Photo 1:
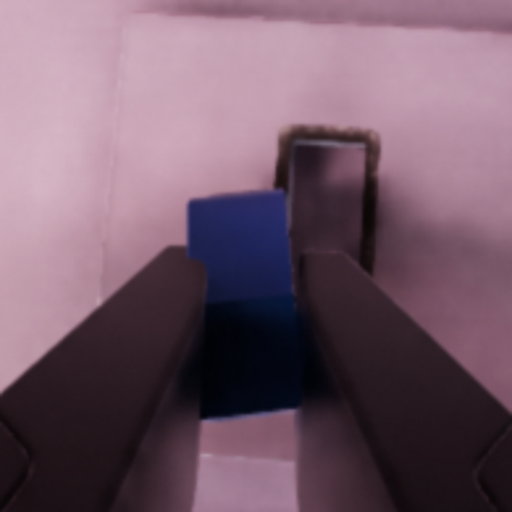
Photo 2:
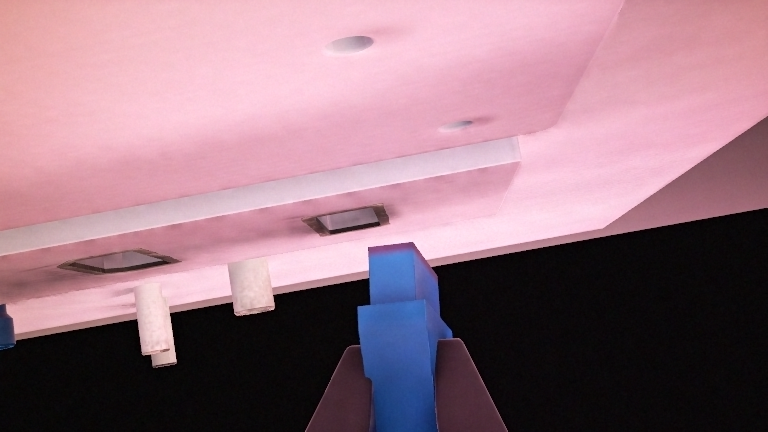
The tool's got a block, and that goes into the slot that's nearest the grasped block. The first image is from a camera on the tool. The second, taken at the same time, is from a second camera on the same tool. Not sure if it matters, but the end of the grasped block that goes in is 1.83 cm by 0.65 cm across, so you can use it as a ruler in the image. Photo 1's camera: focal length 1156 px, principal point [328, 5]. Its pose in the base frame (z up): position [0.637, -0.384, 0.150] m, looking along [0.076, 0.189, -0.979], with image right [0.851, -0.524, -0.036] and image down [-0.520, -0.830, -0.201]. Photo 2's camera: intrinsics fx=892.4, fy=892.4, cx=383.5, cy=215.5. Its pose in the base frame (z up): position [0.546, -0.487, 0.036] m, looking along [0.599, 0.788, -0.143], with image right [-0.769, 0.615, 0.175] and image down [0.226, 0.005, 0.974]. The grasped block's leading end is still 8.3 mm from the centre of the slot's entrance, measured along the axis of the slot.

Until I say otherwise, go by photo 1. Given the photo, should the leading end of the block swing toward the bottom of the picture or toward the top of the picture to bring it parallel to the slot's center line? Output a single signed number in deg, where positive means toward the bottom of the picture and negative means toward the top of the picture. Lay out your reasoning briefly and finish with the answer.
Leading end at [247, 277]
20 mm back along its center line: [246, 333]
If it were straight, that would be at [223, 283]
The difference has a component of 50.7 px toward the bottom of the picture
At about 11.61 px/mm, that's 50.7 / 11.61 = 4.4 mm
Its tail end leans asin(4.4 / 20) = 13° that way, so its leading end points toward the top of the picture
So: 13
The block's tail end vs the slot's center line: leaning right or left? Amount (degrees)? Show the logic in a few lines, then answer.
Leading end at [247, 277]
20 mm back along its center line: [246, 333]
If it were straight, that would be at [223, 283]
The difference has a component of 22.8 px right
At about 11.15 px/mm, that's 22.8 / 11.15 = 2.0 mm
Its tail end leans asin(2.0 / 20) = 6° that way, so its leading end points left
So: Right, 6 deg
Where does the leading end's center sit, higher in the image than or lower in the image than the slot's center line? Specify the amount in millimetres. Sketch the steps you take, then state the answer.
Leading end at [247, 277], slot at [323, 231]
Gap along the axis ≈ 8.3 mm
Pushed straight in, it lands at [254, 275]
Its miss has a component of 43.6 px toward the bottom of the picture
Scale that way ≈ 9.03 px/mm
Offset = 43.6 / 9.03 = 4.8 mm
So: Lower, 4.8 mm
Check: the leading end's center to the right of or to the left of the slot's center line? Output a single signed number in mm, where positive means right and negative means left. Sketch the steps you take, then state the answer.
Leading end at [247, 277], slot at [323, 231]
Gap along the axis ≈ 8.3 mm
Pushed straight in, it lands at [254, 275]
Its miss has a component of 68.2 px left
Scale that way ≈ 8.77 px/mm
Offset = 68.2 / 8.77 = 7.8 mm
So: -7.8
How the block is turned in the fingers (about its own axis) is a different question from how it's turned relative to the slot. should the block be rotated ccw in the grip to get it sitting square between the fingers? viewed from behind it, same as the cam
no
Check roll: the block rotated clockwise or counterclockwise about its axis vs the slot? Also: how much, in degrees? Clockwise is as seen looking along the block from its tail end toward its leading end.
Counterclockwise, 9 deg
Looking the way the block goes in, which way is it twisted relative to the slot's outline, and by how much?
Counterclockwise, 9°
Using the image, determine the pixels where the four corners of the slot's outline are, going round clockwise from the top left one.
[290, 137], [367, 142], [356, 328], [277, 323]
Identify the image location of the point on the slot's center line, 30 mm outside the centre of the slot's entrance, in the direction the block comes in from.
[309, 228]
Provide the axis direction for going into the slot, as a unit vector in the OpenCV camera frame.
[0.04, 0.20, 0.98]
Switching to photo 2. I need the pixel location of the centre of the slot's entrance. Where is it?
[349, 221]
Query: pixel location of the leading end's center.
[404, 262]
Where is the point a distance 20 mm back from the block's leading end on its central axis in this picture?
[411, 397]
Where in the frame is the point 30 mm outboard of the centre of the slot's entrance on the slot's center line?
[383, 414]
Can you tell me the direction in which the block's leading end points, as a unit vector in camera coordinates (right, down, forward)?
[-0.04, -0.94, 0.34]
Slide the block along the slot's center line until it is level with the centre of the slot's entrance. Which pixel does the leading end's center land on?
[394, 208]
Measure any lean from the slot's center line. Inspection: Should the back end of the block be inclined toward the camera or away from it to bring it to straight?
The back end should be inclined 12° away from the camera.
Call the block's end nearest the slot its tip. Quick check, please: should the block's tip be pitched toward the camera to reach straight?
Yes
